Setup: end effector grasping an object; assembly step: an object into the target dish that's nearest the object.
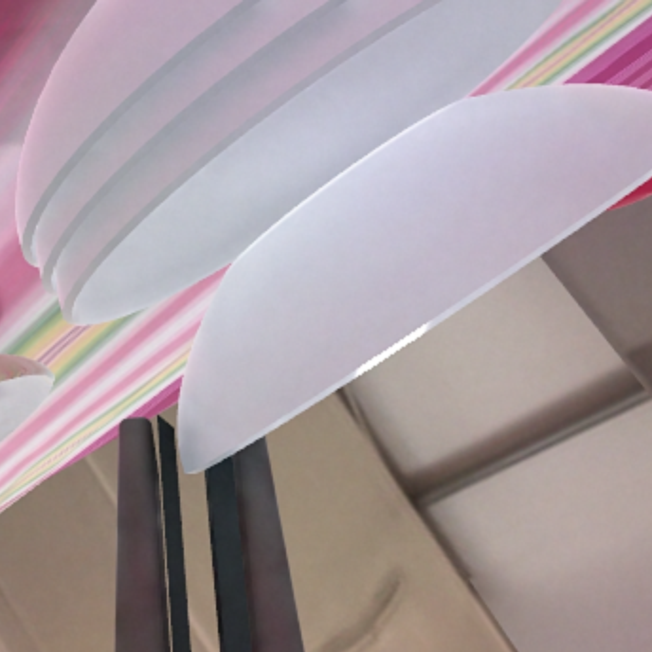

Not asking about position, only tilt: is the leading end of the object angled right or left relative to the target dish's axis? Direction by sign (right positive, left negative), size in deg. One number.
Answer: -1
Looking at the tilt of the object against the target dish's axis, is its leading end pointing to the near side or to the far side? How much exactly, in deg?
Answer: near side, 1°
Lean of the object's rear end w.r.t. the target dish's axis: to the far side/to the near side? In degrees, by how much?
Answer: far side, 1°
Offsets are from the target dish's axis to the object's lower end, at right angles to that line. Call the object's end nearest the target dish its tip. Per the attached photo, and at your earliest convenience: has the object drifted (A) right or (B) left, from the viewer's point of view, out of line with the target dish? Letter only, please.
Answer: A
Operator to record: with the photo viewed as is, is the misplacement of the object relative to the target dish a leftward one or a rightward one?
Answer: Rightward
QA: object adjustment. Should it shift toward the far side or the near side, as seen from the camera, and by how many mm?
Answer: Near side, 4.3 mm
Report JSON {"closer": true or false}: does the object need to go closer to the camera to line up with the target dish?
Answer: {"closer": true}
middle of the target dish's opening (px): (315, 160)
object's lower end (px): (345, 192)
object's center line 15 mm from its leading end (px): (411, 283)
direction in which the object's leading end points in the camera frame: [-0.56, -0.82, 0.11]
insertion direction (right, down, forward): [-0.54, -0.83, 0.12]
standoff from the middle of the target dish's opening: 5.2 mm
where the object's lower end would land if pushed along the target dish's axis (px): (323, 161)
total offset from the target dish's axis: 4.3 mm
